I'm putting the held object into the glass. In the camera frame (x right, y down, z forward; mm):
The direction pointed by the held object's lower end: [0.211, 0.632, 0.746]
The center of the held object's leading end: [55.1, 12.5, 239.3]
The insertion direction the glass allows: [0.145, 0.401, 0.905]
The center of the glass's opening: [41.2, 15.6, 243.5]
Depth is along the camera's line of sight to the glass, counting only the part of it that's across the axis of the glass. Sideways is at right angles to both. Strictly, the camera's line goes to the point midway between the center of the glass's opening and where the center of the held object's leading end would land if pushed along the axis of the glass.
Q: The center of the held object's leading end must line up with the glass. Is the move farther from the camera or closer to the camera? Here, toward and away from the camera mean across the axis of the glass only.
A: closer
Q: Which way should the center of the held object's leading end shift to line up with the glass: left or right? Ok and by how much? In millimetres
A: 14.0 mm left
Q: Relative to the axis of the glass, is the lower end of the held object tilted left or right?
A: right
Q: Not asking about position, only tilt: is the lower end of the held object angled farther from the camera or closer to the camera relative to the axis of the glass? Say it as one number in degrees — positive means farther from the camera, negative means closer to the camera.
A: -15
